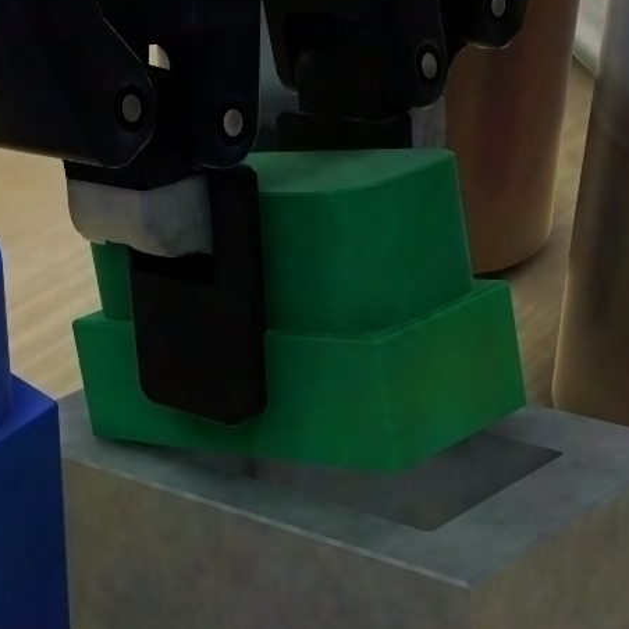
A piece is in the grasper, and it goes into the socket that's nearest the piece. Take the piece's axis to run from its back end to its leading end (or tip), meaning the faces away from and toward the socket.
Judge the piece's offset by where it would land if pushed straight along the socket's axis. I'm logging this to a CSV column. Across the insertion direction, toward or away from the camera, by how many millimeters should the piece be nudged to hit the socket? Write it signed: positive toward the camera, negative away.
-1.5
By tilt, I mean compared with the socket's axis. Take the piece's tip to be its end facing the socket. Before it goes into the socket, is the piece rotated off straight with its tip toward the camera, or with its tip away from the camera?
It's rotated with its tip toward the camera.
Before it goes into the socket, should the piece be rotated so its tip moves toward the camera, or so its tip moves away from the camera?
It should be rotated so its tip moves away from the camera.
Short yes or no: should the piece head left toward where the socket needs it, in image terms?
No
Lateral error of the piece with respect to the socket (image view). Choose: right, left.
Left
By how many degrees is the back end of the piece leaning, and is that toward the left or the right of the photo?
5°, toward the left.
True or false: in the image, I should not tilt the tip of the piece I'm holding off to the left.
False
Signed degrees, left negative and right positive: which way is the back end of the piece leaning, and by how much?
-5°
